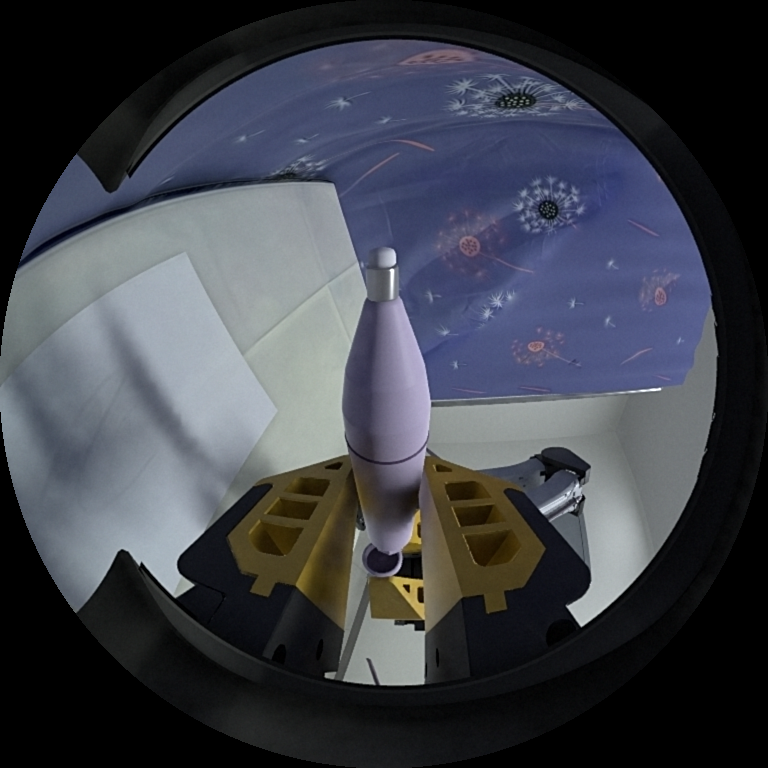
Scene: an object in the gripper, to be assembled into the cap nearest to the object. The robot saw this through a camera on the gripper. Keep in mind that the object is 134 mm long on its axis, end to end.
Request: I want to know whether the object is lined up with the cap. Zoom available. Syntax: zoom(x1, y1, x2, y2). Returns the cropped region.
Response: zoom(330, 490, 440, 600)
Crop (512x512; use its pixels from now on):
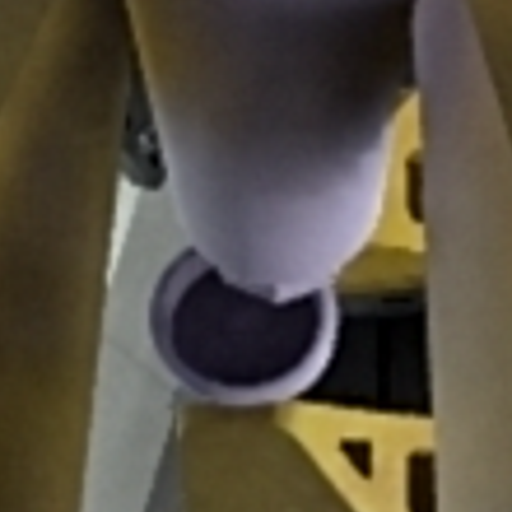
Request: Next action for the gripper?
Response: Swing the object's rear end 5° down in the image, pivoting on its leading end. Move the object 4 mm left and 9 mm down in the image. Then slide it straight in.
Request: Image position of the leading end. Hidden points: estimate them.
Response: [279, 234]
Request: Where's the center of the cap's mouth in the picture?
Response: [241, 313]
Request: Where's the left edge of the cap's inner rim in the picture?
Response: [160, 312]
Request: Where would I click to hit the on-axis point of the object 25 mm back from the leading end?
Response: [277, 157]
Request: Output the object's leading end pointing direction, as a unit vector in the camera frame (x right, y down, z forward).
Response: [0.03, 0.79, 0.61]
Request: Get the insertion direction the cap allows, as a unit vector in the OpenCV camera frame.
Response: [0.03, 0.73, 0.68]
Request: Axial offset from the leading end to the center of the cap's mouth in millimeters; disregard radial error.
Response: Can't tell exactly when looking along the axis: roughly 0 to 15 mm. A look from the side would settle it.
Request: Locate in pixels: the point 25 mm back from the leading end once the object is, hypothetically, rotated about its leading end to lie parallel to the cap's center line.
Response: [276, 176]
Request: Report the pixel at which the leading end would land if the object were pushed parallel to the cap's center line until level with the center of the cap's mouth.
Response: [280, 241]
